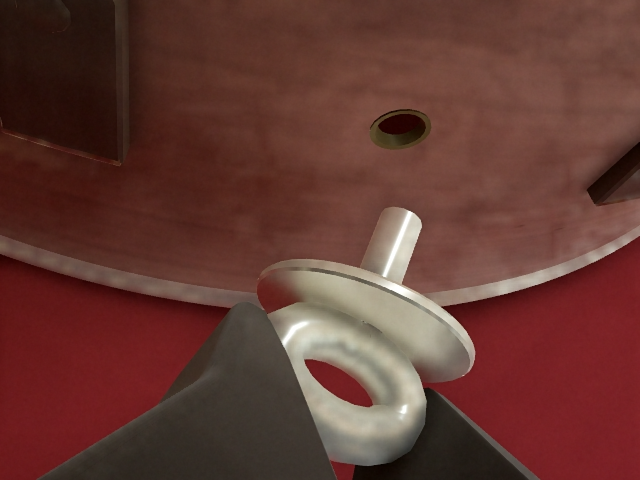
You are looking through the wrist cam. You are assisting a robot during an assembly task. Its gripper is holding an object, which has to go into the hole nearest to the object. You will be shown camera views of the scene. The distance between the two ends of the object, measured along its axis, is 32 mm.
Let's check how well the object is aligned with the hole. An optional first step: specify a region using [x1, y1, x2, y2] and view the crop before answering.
[250, 60, 630, 440]
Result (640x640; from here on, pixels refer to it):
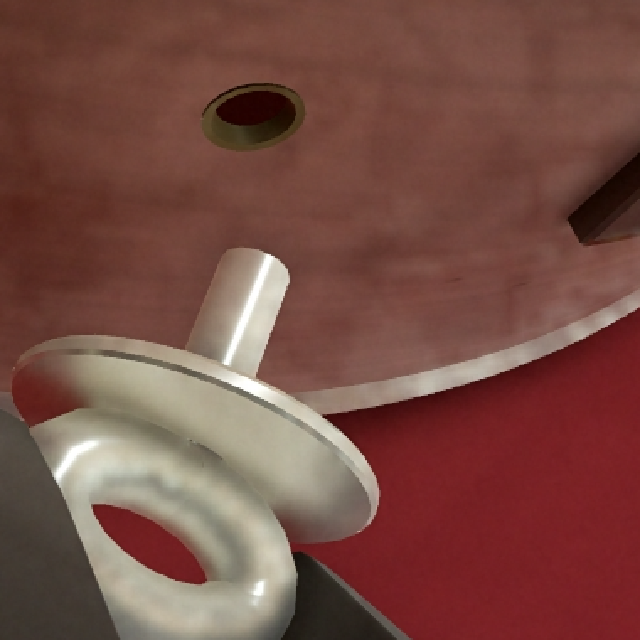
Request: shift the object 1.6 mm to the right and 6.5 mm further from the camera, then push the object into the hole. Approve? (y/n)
No. That move goes the wrong way. Tilt the object's tail end 24.2° to the right and 5.8° further from the camera, pivoting on its leading end. Shift the object 1.6 mm to the right and 6.5 mm nearer to the camera. Then slide it straight in.
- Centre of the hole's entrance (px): (253, 120)
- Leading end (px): (255, 268)
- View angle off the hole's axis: 52.9°
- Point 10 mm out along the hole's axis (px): (271, 230)
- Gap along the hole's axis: 9.2 mm
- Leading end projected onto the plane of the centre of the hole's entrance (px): (240, 171)
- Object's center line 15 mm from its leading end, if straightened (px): (281, 450)
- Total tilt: 24.9°
